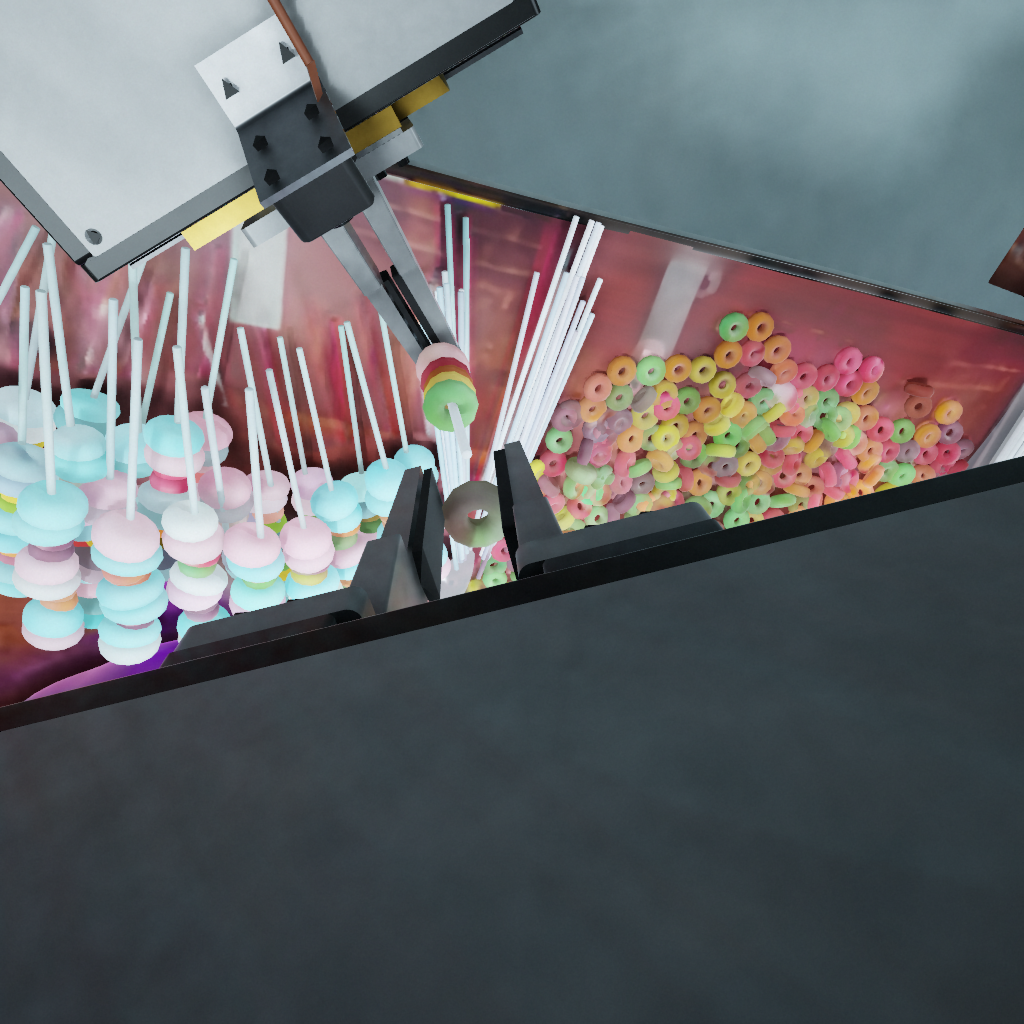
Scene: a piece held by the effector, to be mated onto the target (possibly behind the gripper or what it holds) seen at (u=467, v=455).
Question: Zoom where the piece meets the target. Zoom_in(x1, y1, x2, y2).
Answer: zoom_in(400, 440, 530, 570)
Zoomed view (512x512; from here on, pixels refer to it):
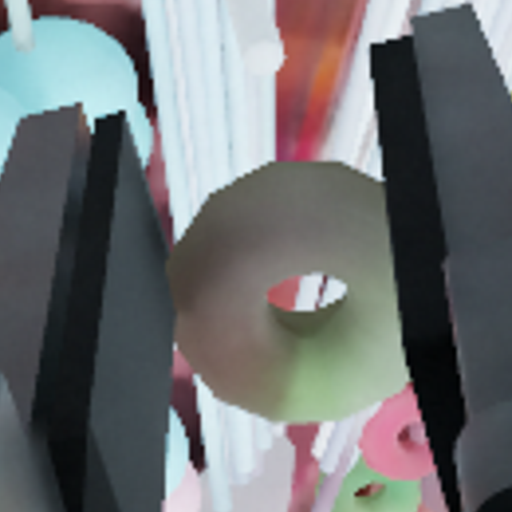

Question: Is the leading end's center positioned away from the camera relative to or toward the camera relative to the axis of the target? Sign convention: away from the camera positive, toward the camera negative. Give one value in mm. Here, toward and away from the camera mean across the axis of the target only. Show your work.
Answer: Leading end at x=302, y=260, target at x=265, y=59
Gap along the axis ≈ 28.5 mm
Pushed straight on, it lands at x=236, y=45
Its miss has a component of 21.9 px toward the camera
Scale that way ≈ 11.63 px/mm
Offset = 21.9 / 11.63 = 1.9 mm
Answer: -1.9

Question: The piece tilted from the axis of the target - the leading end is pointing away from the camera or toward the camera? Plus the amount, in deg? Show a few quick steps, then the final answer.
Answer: Leading end at x=302, y=260
10 mm back along its center line: x=312, y=347
If it were straight, that would be at x=329, y=350
The difference has a component of 6.7 px toward the camera
At about 12.72 px/mm, that's 6.7 / 12.72 = 0.5 mm
Its rear end leans asin(0.5 / 10) = 3° that way, so its leading end points away from the camera
Answer: Away, 3°

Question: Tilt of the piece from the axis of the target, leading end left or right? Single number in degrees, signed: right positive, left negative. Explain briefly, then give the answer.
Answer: Leading end at x=302, y=260
10 mm back along its center line: x=312, y=347
If it were straight, that would be at x=329, y=350
The difference has a component of 16.1 px left
At about 16.07 px/mm, that's 16.1 / 16.07 = 1.0 mm
Its rear end leans asin(1.0 / 10) = 6° that way, so its leading end points right
Answer: 6

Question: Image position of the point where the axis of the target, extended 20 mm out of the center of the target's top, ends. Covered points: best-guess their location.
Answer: x=311, y=205

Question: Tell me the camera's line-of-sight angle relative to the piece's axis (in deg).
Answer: 33°

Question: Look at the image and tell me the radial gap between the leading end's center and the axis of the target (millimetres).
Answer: 2.6 mm
